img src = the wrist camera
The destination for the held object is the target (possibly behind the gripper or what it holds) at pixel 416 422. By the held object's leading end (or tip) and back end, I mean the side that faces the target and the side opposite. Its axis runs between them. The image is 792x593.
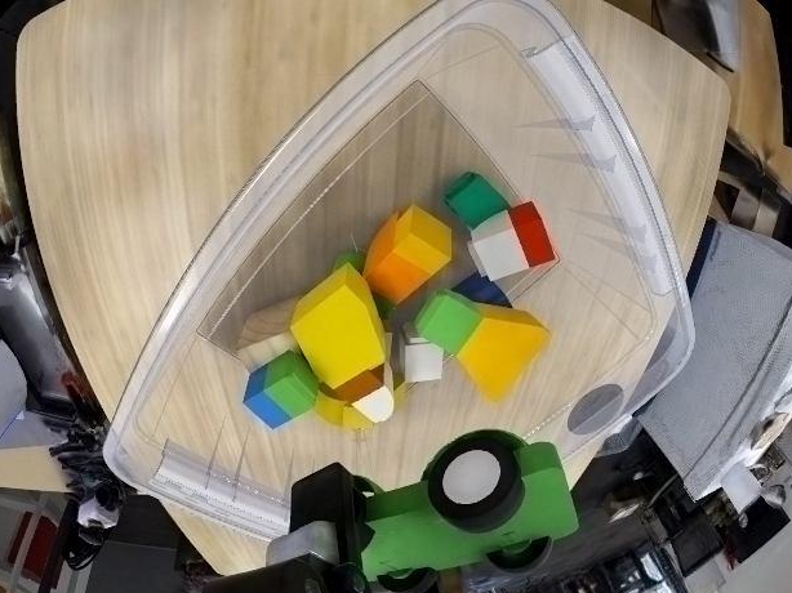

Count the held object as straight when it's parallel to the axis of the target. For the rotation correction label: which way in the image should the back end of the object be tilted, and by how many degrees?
Right, 9.0°
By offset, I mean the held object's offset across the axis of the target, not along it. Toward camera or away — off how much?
10.1 mm toward the camera.
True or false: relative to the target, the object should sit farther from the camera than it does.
True
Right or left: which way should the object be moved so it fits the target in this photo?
right
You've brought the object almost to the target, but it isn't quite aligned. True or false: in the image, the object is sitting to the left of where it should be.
True
